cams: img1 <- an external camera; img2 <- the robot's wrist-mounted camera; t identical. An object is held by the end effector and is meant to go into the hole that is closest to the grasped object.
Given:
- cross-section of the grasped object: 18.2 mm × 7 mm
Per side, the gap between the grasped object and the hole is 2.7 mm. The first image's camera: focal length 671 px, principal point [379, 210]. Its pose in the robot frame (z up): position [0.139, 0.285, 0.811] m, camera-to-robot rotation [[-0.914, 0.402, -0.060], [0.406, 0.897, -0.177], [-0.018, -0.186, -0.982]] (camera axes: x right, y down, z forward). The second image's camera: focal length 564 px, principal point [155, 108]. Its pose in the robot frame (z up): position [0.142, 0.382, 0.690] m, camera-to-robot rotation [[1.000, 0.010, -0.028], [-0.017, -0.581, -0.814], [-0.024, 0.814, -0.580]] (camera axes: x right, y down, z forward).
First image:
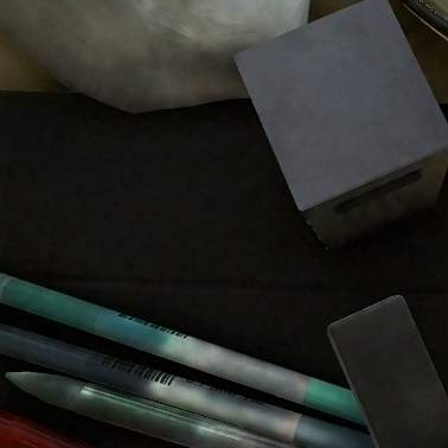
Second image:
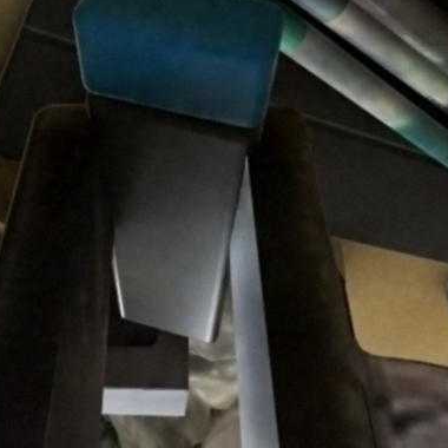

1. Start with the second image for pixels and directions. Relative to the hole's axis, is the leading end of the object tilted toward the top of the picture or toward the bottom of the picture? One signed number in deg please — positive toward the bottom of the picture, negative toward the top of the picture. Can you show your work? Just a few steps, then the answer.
Leading end at [171, 314]
50 mm back along its center line: [175, 152]
If it were straight, that would be at [173, 185]
The difference has a component of 33.7 px toward the top of the picture
At about 7.78 px/mm, that's 33.7 / 7.78 = 4.3 mm
Its back end leans asin(4.3 / 50) = 5° that way, so its leading end points toward the bottom of the picture
Answer: 5
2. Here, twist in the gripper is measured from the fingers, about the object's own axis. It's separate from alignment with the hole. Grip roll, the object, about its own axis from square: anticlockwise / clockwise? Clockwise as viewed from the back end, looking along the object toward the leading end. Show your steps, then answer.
Across its leading end, its midline runs from [124, 300] to [220, 328]
Square in the fingers, that would run from [121, 312] to [221, 316]
So it's rolled about 14° clockwise
Answer: clockwise
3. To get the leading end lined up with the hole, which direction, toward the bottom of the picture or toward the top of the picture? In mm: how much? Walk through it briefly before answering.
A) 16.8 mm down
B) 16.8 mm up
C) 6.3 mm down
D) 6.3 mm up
Leading end at [171, 314], hole at [105, 316]
Gap along the axis ≈ 24.2 mm
Pushed straight in, it lands at [170, 346]
Its miss has a component of 29.6 px toward the bottom of the picture
Scale that way ≈ 4.73 px/mm
Offset = 29.6 / 4.73 = 6.3 mm
Answer: D
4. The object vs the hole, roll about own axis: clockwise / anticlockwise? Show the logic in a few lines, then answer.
Across its leading end, its midline runs from [124, 300] to [220, 328]
Matched to the hole, that would run from [121, 313] to [221, 315]
So it's rolled about 15° clockwise
Answer: clockwise
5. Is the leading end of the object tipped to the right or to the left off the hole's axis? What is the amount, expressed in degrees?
0 deg
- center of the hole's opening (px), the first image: [379, 192]
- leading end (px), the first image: [362, 309]
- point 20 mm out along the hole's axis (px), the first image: [413, 268]
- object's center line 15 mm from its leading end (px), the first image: [390, 372]
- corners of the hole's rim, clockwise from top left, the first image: [331, 206], [425, 166], [422, 178], [335, 216]
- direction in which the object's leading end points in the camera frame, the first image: [-0.40, -0.91, 0.09]
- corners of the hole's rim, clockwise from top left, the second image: [57, 288], [158, 290], [157, 347], [50, 344]
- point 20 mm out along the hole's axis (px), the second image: [96, 287]
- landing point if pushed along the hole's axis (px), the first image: [320, 212]
